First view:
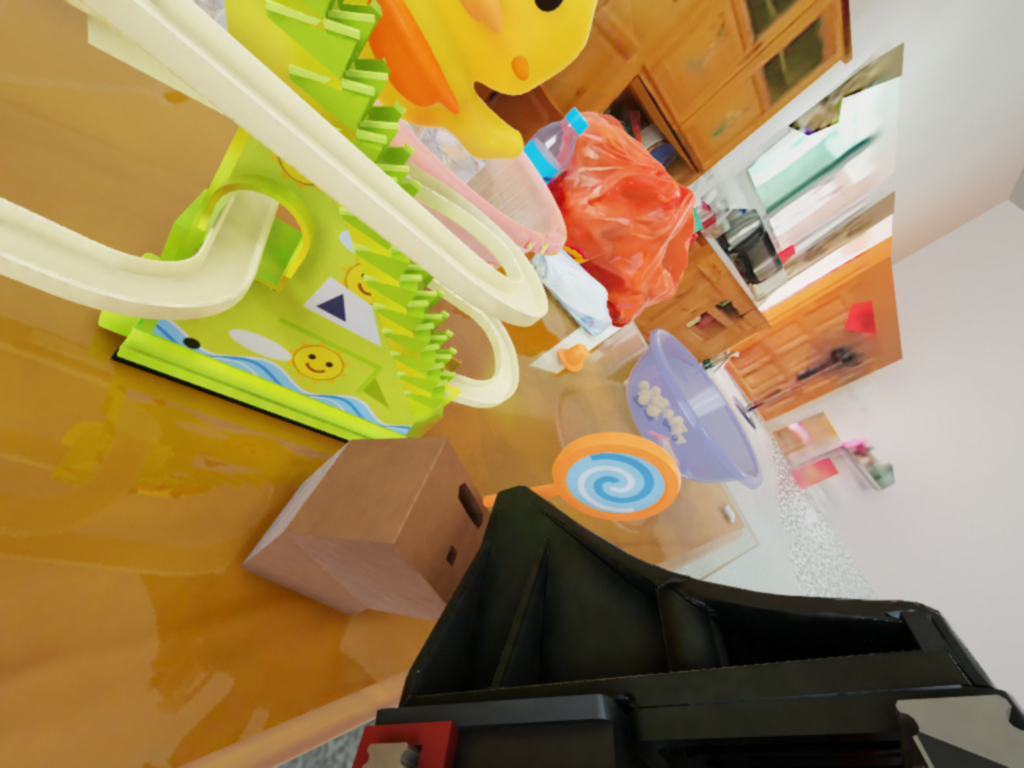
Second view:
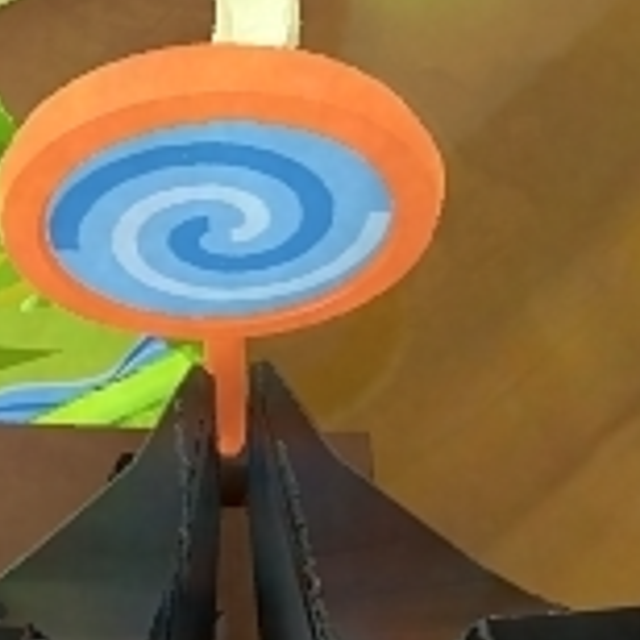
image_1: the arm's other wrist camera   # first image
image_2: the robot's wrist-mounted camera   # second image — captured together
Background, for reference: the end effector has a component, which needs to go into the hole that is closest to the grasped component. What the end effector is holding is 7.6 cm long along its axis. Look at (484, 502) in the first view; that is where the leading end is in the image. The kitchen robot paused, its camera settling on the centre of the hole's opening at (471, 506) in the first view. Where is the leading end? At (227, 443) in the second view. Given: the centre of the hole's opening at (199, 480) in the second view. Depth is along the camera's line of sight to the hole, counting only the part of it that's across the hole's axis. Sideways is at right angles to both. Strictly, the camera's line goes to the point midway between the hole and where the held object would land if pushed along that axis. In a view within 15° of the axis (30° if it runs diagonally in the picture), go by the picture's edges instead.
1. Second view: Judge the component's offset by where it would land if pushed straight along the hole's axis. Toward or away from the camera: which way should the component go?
Toward the camera
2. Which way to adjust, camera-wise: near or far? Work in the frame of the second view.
Near.
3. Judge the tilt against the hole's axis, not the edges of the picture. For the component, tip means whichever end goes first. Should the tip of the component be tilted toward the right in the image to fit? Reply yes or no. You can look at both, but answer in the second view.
no
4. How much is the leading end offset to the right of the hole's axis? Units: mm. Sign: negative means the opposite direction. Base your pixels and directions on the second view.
0.9
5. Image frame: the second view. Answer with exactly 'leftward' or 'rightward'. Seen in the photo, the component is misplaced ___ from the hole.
rightward
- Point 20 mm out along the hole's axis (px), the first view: (518, 508)
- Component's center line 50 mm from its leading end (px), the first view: (602, 481)
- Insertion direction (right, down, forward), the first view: [-0.92, 0.07, 0.40]
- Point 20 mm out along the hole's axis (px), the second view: (227, 429)
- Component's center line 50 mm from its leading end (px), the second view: (220, 235)
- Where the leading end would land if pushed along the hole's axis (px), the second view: (224, 450)
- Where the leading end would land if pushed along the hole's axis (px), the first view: (478, 501)
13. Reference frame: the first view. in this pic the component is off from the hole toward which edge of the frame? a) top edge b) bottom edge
a
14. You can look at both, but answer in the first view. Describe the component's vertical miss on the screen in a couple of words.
Too far up
